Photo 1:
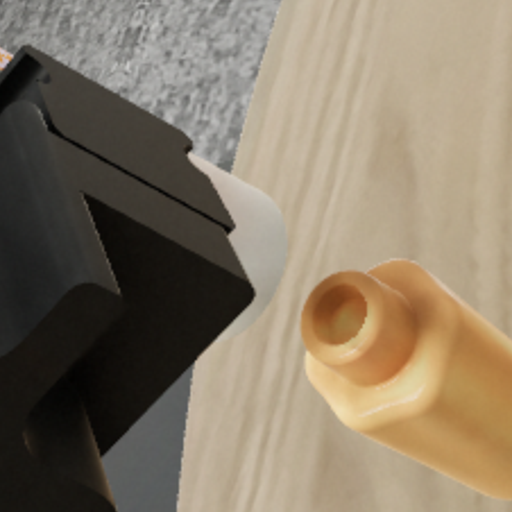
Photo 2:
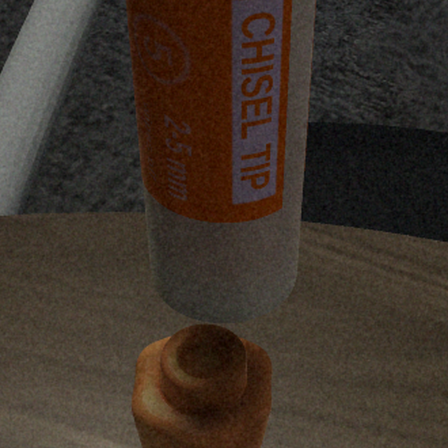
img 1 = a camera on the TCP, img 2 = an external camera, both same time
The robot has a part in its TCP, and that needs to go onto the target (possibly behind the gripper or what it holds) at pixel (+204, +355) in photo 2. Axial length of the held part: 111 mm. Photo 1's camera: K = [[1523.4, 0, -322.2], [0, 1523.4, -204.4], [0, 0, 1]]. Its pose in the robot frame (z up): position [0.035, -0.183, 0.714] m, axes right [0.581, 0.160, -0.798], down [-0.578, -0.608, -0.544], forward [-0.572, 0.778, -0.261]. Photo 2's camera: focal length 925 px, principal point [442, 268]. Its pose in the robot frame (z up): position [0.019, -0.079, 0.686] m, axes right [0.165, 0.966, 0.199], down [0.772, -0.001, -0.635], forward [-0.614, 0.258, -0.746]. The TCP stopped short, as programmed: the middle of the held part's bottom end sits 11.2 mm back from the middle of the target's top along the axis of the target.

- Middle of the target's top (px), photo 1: [338, 313]
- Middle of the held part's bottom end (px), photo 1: [227, 264]
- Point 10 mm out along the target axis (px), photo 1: [274, 271]
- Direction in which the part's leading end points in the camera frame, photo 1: [0.85, 0.47, 0.23]
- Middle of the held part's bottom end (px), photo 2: [225, 271]
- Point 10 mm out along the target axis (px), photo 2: [204, 308]
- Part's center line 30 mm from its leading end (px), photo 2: [222, 65]
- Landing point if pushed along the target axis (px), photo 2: [223, 324]
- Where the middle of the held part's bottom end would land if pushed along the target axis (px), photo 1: [298, 311]
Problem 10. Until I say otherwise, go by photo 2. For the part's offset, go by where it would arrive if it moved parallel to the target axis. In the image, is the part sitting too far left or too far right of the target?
Right
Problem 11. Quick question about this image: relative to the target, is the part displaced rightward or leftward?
It's displaced rightward.
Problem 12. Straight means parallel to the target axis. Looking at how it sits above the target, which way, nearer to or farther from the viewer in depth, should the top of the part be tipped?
Toward the viewer
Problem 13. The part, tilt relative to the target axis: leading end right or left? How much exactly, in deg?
Right, 2°
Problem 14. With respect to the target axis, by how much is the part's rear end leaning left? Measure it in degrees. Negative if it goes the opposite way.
2
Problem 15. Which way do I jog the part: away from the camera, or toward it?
toward
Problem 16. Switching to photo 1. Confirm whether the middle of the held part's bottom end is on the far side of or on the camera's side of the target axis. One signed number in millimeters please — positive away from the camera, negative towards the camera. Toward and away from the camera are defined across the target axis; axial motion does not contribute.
5
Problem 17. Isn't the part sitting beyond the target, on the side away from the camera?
Yes
